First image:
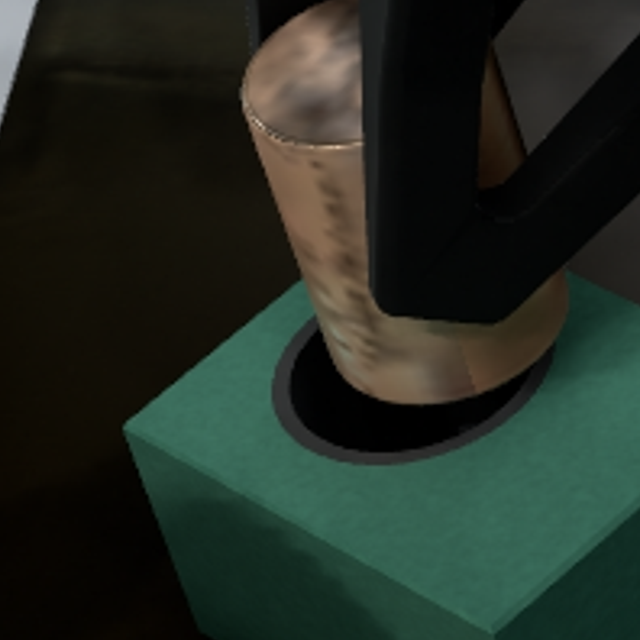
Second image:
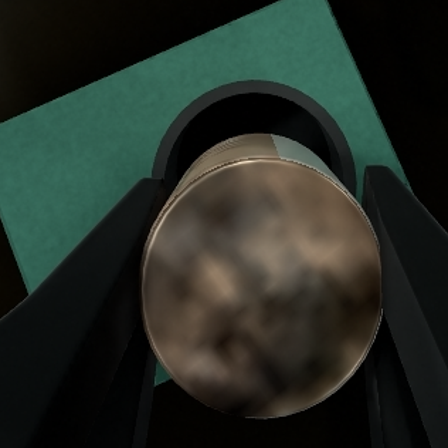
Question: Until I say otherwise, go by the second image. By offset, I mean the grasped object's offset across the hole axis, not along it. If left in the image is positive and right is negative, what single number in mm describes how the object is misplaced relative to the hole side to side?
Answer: -0.7 mm
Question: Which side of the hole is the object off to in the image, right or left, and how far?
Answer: Right, 0.7 mm
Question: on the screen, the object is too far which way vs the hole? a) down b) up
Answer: a
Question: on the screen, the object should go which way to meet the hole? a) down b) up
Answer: b
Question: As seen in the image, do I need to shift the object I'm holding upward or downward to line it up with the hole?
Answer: upward
